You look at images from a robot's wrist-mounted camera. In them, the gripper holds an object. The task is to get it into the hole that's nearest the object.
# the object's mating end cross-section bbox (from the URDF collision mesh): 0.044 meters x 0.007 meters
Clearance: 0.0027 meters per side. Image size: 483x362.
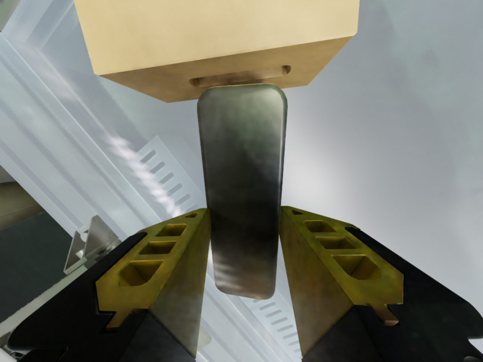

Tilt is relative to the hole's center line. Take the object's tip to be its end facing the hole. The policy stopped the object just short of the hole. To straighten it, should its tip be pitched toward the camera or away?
Its tip should be pitched away from the camera.
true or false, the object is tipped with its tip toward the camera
true
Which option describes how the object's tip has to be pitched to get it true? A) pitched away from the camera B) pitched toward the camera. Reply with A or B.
A
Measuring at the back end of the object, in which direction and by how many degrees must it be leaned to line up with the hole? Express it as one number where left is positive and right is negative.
-4°
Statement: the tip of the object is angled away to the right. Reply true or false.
true
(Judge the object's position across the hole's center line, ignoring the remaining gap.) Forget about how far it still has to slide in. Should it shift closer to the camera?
No
